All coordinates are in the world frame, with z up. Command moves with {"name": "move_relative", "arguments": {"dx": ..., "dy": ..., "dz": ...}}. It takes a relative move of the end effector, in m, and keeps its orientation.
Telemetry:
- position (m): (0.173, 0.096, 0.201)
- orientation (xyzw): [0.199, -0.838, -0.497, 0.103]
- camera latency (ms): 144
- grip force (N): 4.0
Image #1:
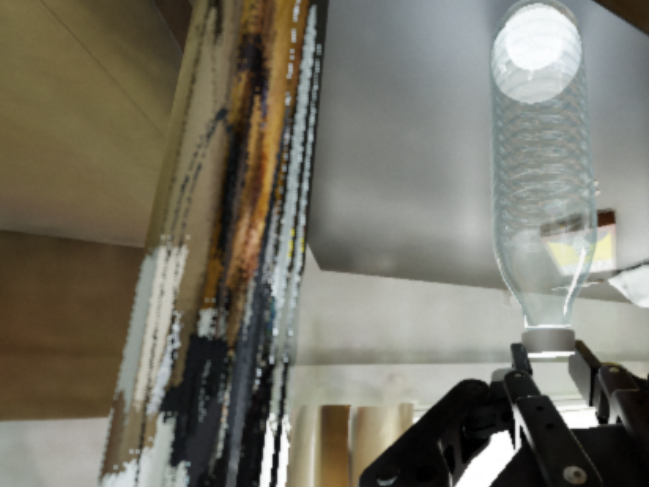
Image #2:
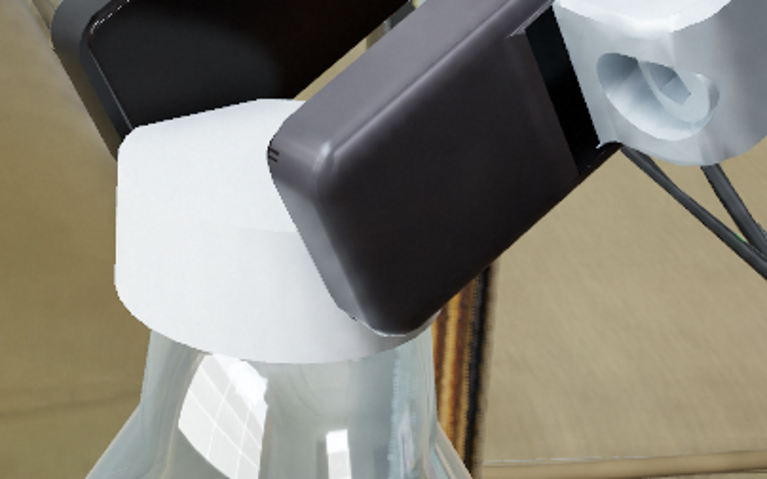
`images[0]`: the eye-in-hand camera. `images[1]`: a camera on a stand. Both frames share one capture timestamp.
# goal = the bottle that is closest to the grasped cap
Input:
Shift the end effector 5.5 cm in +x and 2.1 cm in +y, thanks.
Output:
{"name": "move_relative", "arguments": {"dx": 0.055, "dy": 0.021, "dz": 0.000}}
